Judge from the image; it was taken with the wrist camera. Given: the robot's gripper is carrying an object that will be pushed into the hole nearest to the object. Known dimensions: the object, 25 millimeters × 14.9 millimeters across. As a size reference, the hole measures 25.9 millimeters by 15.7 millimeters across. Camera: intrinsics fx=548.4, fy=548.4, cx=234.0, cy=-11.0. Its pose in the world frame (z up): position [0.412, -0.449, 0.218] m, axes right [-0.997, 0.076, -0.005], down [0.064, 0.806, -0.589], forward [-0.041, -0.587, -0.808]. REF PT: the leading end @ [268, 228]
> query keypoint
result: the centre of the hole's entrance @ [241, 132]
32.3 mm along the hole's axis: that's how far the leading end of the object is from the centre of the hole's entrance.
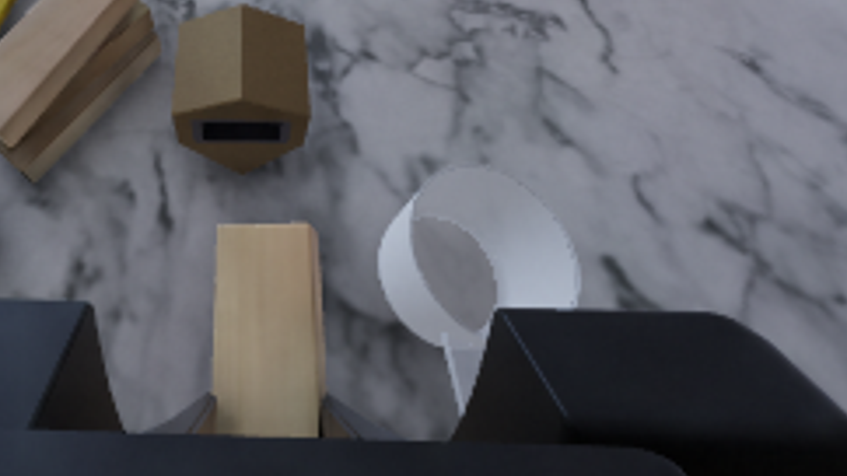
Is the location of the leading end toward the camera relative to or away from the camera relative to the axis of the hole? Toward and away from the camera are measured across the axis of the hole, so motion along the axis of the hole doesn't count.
Toward

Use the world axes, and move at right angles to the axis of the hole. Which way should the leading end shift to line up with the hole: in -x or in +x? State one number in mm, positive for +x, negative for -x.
7.6

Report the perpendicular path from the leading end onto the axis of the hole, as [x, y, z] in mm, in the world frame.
[7.6, -0.7, -13.3]

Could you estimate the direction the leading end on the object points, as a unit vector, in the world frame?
[-0.09, -0.99, 0.08]

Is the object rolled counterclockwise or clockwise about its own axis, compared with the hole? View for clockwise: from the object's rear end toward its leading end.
Counterclockwise

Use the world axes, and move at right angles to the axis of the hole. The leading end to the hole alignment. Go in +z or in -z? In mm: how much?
Unclear from this view: probably between 22.0 mm -z and 9.0 mm -z. I'd look again from closer, or from another side.

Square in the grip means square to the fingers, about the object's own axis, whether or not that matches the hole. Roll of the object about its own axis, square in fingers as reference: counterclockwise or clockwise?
Counterclockwise

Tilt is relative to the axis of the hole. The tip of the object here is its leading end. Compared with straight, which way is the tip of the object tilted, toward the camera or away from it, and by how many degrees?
Toward the camera, 4°

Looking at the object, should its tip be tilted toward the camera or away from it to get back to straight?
away

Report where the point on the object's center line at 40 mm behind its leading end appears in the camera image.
[271, 412]

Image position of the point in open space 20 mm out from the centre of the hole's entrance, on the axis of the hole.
[240, 195]

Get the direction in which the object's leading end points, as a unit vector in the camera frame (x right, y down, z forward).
[0.02, -0.85, 0.52]

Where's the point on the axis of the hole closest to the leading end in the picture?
[240, 238]

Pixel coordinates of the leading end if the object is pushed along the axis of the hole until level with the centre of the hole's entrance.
[266, 115]
